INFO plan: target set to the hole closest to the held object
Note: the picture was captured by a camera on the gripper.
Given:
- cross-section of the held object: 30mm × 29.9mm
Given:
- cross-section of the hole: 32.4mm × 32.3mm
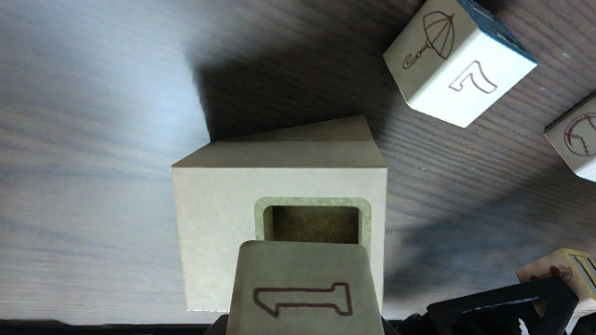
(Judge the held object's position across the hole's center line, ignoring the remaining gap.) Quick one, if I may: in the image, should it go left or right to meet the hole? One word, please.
right

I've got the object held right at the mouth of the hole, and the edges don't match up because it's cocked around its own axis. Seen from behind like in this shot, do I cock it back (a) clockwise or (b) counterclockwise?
b

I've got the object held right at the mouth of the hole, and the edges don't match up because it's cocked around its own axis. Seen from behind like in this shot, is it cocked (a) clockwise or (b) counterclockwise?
a

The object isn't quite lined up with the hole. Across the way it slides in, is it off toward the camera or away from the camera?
toward

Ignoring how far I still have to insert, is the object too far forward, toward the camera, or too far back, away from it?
It's too far forward.

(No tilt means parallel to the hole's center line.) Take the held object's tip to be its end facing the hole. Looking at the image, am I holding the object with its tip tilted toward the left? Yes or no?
Yes

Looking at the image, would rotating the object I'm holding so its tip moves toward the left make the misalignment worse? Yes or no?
Yes

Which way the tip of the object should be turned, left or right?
It should be turned to the right.

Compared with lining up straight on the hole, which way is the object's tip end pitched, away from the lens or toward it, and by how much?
Toward the lens, 20°

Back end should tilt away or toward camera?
toward

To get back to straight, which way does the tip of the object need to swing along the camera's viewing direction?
Away from the camera
